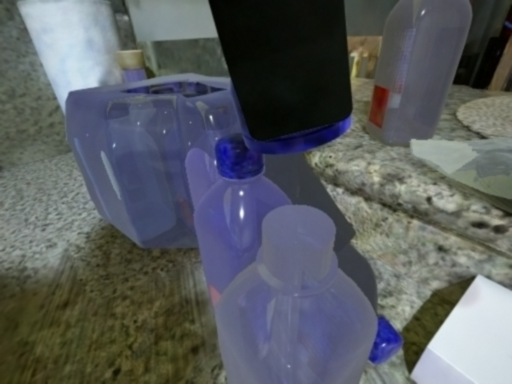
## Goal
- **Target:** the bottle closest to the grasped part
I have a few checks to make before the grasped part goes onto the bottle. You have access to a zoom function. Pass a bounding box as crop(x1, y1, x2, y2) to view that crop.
crop(150, 50, 410, 310)
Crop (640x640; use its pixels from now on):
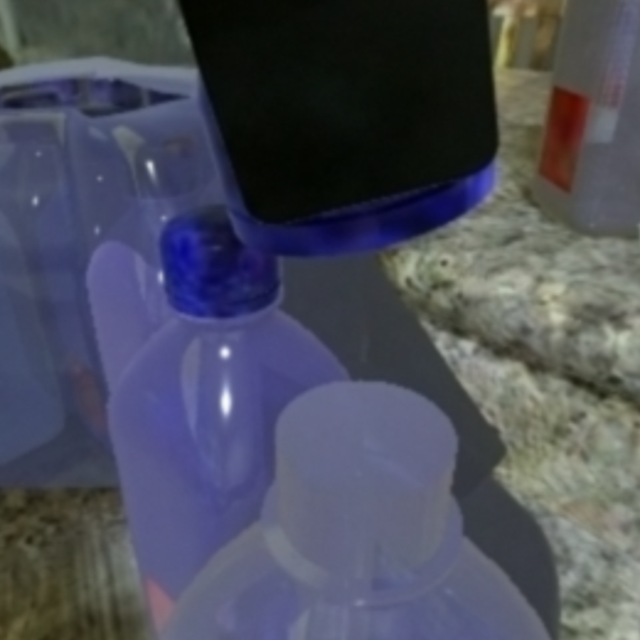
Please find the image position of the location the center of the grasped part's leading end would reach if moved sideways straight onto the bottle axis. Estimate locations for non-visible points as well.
(377, 198)
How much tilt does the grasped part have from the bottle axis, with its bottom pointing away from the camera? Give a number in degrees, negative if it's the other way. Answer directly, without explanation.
3
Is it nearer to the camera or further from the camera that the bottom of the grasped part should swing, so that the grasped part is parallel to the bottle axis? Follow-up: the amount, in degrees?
nearer, 3 degrees
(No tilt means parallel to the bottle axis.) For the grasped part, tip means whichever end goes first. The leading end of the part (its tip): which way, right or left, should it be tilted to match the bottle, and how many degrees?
Left, 12°
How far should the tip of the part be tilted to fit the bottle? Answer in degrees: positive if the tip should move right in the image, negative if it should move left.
-12°
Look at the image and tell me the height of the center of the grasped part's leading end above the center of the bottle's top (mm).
34.5 mm
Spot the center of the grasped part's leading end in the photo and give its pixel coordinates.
(359, 195)
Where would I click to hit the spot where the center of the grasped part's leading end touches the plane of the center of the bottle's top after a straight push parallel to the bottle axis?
(349, 424)
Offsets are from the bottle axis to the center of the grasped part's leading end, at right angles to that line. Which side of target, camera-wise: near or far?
Far.
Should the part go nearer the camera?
Yes
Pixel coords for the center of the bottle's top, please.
(364, 431)
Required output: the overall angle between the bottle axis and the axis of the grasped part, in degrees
13 degrees
